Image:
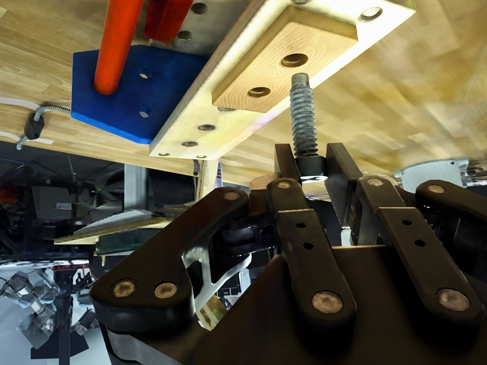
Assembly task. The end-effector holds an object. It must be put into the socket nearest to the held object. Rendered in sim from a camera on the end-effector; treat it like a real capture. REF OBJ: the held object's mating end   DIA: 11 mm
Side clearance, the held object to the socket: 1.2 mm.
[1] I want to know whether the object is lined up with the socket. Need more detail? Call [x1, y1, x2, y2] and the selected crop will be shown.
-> [230, 30, 380, 180]
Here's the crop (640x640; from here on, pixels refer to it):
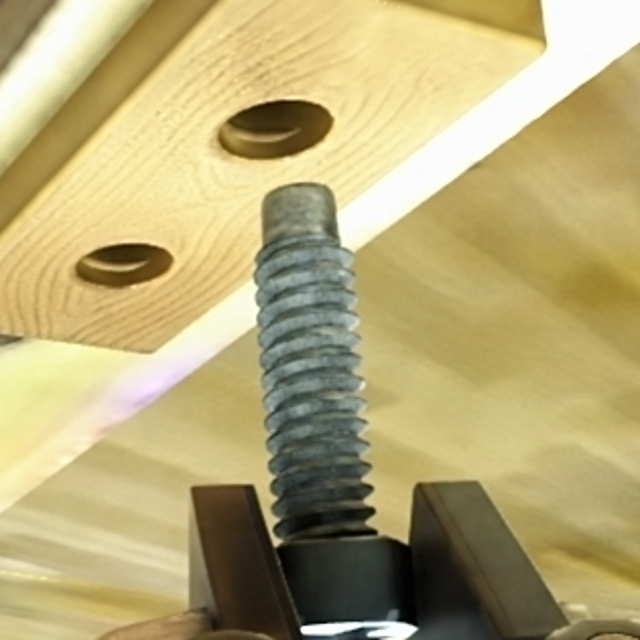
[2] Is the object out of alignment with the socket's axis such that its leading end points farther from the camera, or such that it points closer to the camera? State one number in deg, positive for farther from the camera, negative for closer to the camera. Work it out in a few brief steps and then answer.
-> If it were straight, the object would be seen about 62° from end-on
It's seen about 66° from end-on
Its rear end leans 66 - 62 = 4° farther from the camera, so its leading end points closer to the camera
=> -4
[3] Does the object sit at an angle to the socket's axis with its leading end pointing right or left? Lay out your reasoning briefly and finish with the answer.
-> Leading end at (297, 195)
50 mm back along its center line: (333, 630)
If it were straight, that would be at (347, 622)
The difference has a component of 14.5 px left
At about 9.48 px/mm, that's 14.5 / 9.48 = 1.5 mm
Its rear end leans asin(1.5 / 50) = 2° that way, so its leading end points right
=> right
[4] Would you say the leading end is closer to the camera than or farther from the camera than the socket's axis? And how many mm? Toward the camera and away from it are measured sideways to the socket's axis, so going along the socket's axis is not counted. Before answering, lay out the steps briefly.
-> Leading end at (297, 195), socket at (275, 132)
Gap along the axis ≈ 11.4 mm
Pushed straight in, it lands at (286, 105)
Its miss has a component of 25.0 px closer to the camera
Scale that way ≈ 4.52 px/mm
Offset = 25.0 / 4.52 = 5.5 mm
=> closer, 5.5 mm
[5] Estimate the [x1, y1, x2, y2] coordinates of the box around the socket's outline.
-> [218, 100, 333, 162]
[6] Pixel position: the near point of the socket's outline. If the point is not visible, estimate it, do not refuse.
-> (271, 101)
